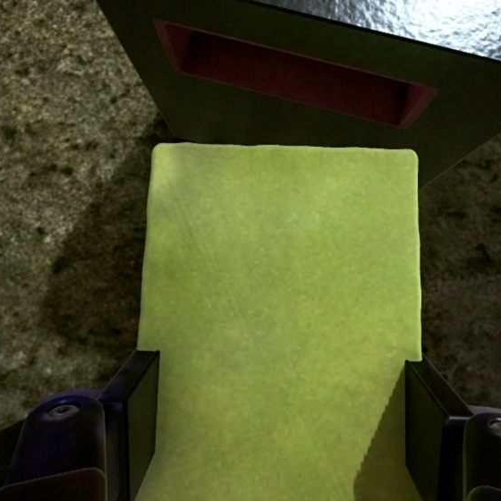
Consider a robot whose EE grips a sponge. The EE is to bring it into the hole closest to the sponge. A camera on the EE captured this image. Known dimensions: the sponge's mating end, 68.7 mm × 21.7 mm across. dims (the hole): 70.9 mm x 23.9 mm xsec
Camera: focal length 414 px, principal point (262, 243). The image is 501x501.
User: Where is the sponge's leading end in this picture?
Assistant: (283, 157)
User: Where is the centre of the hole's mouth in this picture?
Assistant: (290, 78)
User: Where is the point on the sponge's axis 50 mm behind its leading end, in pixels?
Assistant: (277, 340)
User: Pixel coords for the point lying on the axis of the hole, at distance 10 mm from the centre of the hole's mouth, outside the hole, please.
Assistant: (282, 110)
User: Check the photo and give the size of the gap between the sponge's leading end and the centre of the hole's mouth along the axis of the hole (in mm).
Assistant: 23.1 mm
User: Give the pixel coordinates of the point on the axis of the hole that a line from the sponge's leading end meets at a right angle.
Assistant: (269, 154)
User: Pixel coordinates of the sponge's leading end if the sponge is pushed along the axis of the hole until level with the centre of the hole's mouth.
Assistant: (303, 81)
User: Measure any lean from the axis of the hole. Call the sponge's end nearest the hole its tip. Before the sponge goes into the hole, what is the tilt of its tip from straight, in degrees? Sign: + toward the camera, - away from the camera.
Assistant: -2°
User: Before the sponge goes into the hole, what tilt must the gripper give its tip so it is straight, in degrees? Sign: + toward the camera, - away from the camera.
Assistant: +2°
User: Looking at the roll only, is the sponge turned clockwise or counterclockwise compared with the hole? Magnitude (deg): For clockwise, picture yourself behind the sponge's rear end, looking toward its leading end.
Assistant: counterclockwise, 1°
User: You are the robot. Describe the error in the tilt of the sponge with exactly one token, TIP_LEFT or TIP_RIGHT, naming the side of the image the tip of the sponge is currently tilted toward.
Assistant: TIP_LEFT
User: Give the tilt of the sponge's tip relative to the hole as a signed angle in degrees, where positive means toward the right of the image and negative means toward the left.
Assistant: -13°
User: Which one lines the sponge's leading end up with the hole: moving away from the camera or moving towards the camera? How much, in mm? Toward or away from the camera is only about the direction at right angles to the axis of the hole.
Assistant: away, 0.3 mm
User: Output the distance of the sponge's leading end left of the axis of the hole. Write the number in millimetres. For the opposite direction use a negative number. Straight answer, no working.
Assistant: -3.8
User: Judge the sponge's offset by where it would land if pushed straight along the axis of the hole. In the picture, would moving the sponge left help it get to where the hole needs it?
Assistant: Yes
